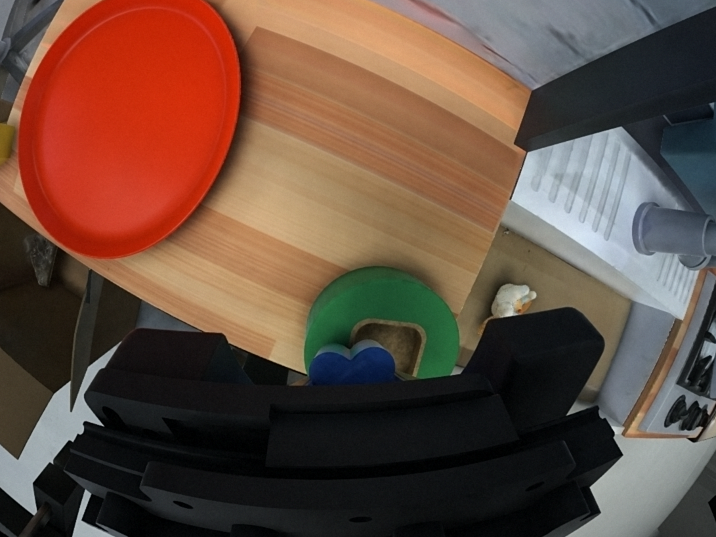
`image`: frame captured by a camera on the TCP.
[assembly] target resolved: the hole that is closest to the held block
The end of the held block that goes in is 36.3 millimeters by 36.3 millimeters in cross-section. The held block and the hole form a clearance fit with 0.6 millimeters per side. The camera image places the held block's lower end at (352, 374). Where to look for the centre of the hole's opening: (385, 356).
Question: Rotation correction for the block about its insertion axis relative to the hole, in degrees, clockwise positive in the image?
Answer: +15.7

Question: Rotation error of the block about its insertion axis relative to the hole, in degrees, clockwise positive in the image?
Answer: -15.7

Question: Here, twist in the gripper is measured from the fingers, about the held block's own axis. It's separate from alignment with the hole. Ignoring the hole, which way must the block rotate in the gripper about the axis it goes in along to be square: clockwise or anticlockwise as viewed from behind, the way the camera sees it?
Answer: clockwise

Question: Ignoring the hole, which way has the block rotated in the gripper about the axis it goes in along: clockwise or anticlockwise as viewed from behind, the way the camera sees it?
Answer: anticlockwise

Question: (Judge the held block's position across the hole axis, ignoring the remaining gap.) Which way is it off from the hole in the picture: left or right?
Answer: Left

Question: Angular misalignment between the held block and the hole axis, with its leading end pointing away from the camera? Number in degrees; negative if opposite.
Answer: 19.6

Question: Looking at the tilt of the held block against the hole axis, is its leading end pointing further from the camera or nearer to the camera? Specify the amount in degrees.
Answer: 19.6° further

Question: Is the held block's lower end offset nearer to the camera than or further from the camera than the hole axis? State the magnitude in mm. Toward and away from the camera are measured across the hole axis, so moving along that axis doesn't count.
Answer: 1 mm further

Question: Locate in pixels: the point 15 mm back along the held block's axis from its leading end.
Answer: (353, 379)

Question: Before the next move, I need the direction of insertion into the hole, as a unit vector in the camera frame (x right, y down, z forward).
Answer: [-0.11, -0.08, 0.99]

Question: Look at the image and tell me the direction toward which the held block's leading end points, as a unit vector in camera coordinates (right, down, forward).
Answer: [-0.02, 0.25, 0.97]

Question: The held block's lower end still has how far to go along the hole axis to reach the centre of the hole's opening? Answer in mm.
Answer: 7 mm

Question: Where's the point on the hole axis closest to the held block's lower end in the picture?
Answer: (387, 361)

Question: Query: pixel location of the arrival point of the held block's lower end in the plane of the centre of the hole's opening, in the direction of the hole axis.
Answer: (351, 368)

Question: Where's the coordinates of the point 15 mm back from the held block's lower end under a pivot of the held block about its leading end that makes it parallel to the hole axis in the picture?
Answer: (355, 389)

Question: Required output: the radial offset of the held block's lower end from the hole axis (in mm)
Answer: 20
